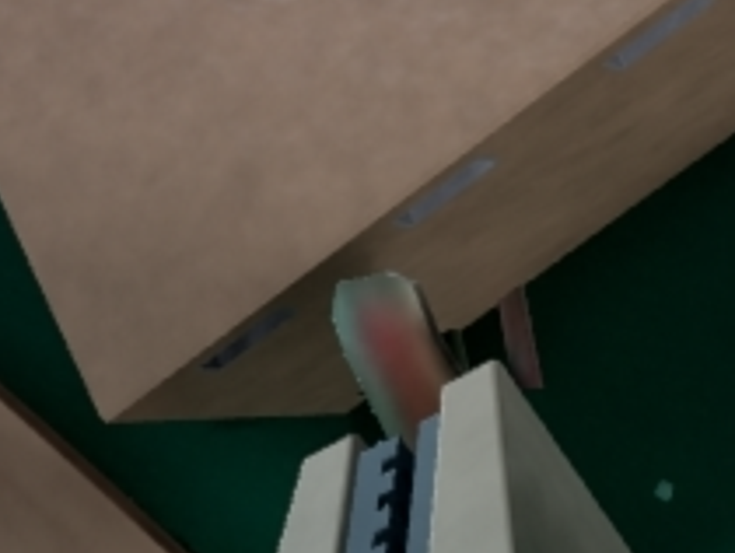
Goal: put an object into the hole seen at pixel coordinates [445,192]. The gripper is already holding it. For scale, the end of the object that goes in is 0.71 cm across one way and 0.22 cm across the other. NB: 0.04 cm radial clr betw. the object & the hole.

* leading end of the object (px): (355, 274)
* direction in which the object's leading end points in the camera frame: [-0.49, -0.84, 0.25]
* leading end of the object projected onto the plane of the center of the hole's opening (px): (335, 235)
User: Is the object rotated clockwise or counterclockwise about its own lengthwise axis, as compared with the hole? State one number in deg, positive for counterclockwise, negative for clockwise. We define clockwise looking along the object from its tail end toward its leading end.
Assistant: -10
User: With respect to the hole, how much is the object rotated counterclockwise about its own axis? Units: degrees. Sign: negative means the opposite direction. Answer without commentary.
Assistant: -10
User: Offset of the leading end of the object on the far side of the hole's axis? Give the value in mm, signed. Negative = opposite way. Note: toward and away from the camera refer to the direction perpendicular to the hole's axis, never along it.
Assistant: -3.2
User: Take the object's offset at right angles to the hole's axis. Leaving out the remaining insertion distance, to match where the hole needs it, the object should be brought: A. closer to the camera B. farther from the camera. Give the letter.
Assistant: B
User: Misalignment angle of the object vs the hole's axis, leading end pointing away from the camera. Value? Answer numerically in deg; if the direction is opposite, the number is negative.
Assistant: -8
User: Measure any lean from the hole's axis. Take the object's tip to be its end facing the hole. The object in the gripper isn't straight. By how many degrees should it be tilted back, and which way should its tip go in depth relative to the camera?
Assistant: 8°, tip away from the camera
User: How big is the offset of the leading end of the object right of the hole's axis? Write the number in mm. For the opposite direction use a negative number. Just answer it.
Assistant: -8.4
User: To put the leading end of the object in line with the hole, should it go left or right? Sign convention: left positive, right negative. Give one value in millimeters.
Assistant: -8.4
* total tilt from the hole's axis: 8°
